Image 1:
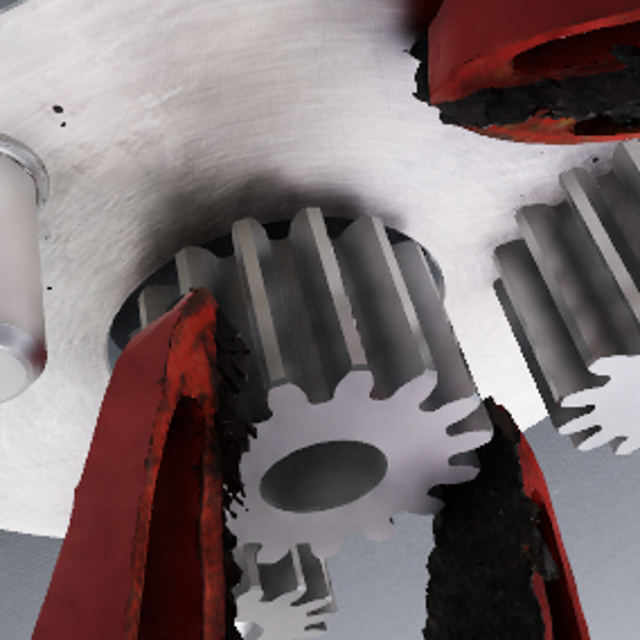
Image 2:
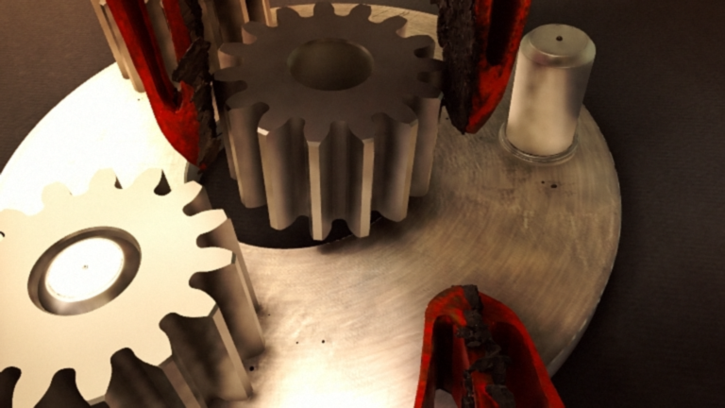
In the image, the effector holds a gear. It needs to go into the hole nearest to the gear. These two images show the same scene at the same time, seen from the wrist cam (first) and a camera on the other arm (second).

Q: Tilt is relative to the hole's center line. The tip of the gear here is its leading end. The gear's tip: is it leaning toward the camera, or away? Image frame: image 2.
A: away
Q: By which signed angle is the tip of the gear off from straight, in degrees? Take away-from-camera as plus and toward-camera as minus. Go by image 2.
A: +3°
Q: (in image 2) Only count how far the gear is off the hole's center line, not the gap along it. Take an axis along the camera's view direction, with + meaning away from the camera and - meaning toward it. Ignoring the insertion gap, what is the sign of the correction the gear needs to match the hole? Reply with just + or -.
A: +
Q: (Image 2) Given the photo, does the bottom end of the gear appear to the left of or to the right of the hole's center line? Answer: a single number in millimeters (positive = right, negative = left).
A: 7.0
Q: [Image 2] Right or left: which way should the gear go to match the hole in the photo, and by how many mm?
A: Left, 7.0 mm
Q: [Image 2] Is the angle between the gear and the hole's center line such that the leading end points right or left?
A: left
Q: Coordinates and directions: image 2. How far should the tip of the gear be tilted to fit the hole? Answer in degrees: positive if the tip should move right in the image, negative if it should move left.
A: +4°
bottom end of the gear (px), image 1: [284, 318]
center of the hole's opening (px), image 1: [278, 333]
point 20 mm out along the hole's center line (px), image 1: [309, 453]
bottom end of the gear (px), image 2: [332, 162]
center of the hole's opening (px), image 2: [299, 159]
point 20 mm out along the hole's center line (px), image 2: [286, 86]
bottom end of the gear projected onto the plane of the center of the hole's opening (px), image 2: [334, 176]
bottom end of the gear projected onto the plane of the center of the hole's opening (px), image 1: [278, 293]
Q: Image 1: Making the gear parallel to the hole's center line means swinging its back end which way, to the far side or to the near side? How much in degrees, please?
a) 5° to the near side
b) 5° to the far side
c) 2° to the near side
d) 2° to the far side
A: b
